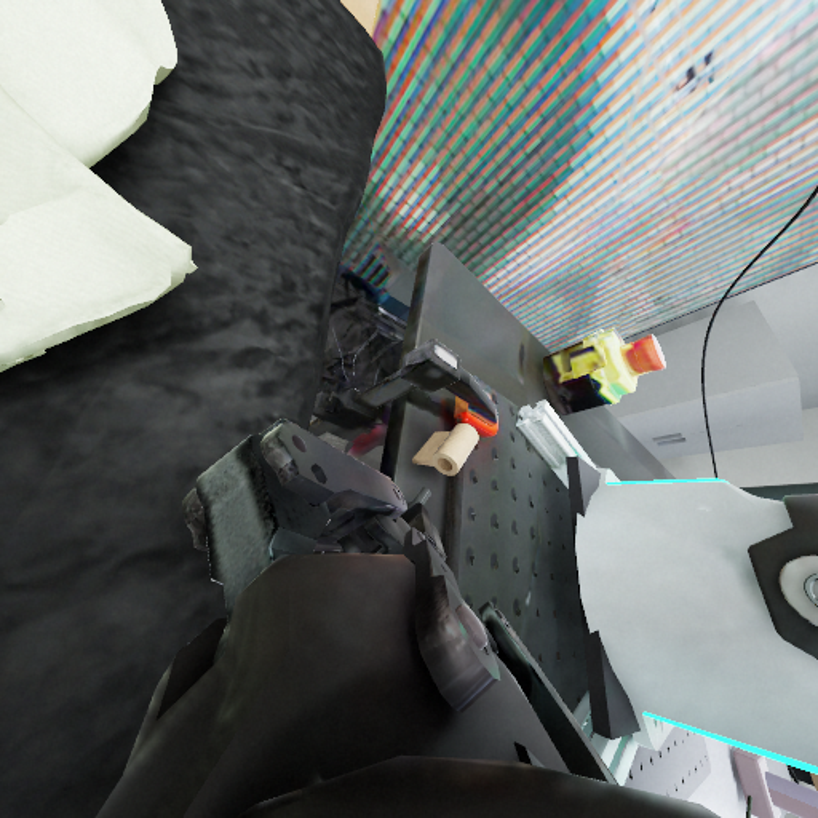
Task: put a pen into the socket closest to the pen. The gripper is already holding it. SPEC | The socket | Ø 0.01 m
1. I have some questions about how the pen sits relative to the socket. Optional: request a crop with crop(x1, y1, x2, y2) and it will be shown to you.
crop(350, 400, 510, 560)
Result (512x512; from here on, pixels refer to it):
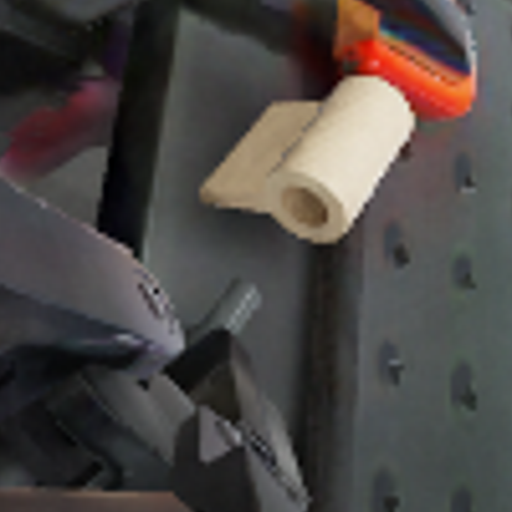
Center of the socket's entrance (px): (304, 206)
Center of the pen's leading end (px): (247, 288)
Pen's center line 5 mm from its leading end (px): (230, 311)
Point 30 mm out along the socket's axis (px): (223, 319)
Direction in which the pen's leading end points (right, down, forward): [0.60, -0.66, 0.45]
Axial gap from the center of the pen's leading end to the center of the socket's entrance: 22.1 mm
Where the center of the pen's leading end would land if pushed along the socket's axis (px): (304, 207)
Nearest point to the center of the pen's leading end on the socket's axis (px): (246, 287)

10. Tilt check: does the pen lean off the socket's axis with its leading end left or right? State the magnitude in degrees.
Hard to tell from this view: somewhere between 23.0° left and 10.0° right. I'd look again from closer, or from another side.

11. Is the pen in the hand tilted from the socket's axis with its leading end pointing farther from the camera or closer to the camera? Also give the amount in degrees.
Unclear from this view: somewhere between 40.0° closer and 8.0° closer. I'd look again from closer, or from another side.
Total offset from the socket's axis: 0.3 mm
